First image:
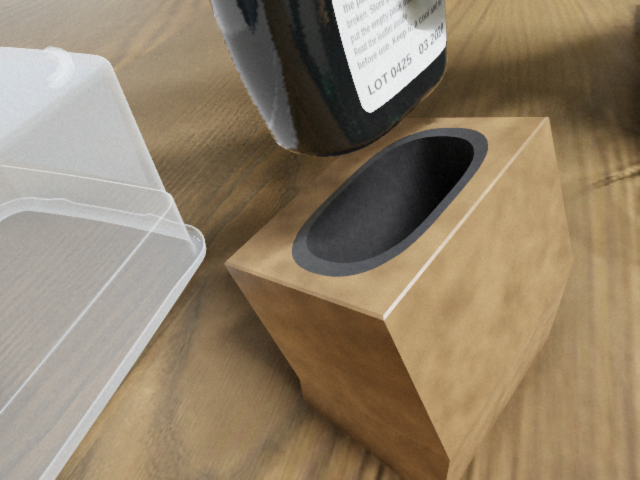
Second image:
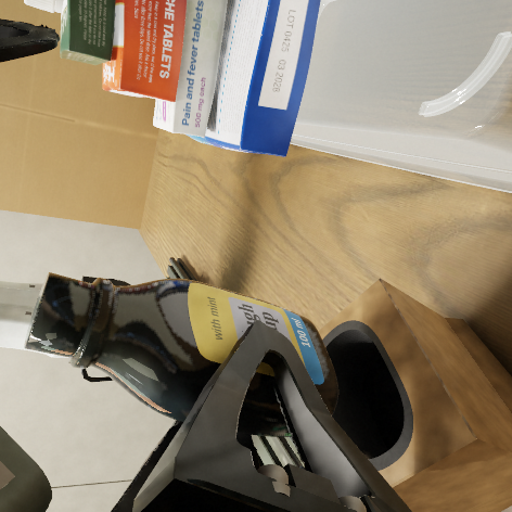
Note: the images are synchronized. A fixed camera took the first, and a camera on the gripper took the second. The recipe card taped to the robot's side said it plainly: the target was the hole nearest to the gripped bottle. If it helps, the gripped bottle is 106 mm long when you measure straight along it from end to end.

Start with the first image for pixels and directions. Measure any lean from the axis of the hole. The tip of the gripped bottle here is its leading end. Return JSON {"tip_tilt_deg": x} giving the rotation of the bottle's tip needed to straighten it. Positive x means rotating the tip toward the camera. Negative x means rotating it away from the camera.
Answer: {"tip_tilt_deg": 5}
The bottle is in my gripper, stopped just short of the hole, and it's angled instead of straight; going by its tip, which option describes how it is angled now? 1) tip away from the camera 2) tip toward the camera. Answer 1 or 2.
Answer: 1
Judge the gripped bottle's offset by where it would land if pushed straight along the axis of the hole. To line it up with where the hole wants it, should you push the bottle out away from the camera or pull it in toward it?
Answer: Push out
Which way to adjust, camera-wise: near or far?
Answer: Far.
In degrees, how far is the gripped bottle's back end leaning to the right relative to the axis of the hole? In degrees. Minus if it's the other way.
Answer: 6
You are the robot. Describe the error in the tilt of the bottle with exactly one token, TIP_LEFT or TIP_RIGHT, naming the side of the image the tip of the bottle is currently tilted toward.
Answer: TIP_LEFT
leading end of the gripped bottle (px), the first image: [364, 106]
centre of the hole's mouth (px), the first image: [390, 192]
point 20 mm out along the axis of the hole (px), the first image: [366, 130]
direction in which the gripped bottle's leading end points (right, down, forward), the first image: [0.27, 0.74, 0.62]
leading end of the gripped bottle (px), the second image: [307, 373]
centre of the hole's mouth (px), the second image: [356, 388]
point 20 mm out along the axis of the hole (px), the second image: [325, 375]
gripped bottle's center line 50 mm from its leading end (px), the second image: [198, 347]
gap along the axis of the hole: 27.1 mm
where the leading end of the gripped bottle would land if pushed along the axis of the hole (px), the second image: [351, 390]
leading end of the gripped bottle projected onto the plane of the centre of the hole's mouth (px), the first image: [397, 195]
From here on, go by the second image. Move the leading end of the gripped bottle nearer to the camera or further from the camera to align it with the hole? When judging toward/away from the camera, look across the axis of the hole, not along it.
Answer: nearer
